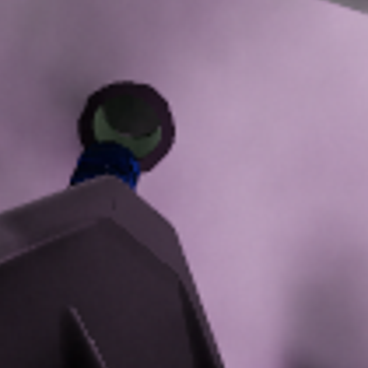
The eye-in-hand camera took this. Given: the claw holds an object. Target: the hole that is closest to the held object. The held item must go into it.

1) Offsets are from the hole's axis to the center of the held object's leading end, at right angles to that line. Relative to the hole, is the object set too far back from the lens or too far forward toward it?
Too far back from the lens, 4.9 mm.
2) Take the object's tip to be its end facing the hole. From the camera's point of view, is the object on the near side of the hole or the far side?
The far side.
